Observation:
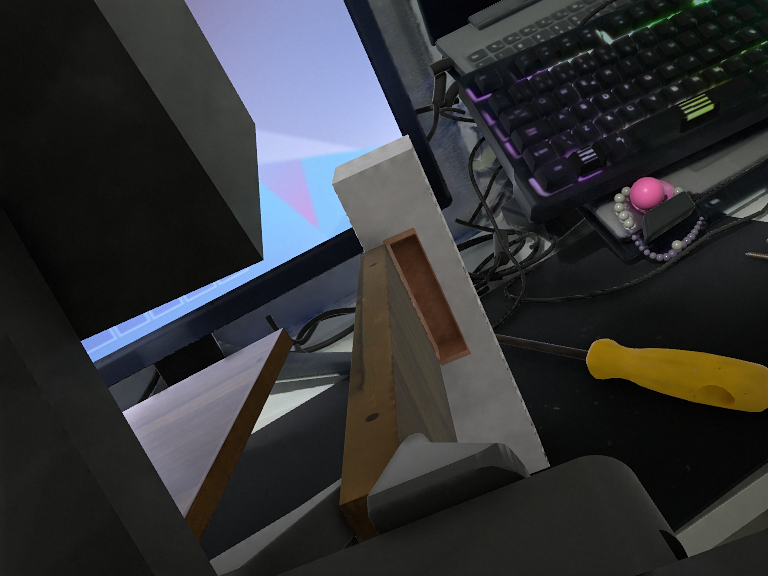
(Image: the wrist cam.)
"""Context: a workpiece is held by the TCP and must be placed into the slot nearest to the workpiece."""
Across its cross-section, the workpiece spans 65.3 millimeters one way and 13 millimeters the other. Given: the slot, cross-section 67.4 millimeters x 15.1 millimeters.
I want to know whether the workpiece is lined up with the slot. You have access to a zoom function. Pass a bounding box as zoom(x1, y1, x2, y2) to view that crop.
zoom(190, 120, 630, 560)
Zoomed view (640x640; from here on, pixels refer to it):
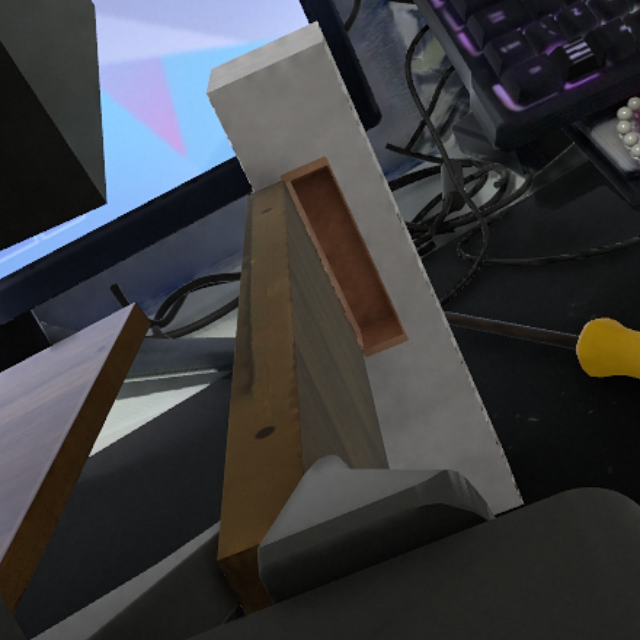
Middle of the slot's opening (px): (346, 260)
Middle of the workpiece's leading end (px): (306, 275)
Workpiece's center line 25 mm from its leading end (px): (309, 300)
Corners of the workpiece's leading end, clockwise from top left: (246, 195), (283, 179), (362, 352), (327, 367)
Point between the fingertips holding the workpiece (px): (301, 517)
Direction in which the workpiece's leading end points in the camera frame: [-0.01, -0.28, 0.96]
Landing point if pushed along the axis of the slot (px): (305, 264)
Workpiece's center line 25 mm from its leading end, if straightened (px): (309, 308)

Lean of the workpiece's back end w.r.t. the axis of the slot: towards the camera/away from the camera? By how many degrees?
6 degrees towards

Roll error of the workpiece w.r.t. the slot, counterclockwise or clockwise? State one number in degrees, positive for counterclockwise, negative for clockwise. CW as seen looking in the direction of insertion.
0
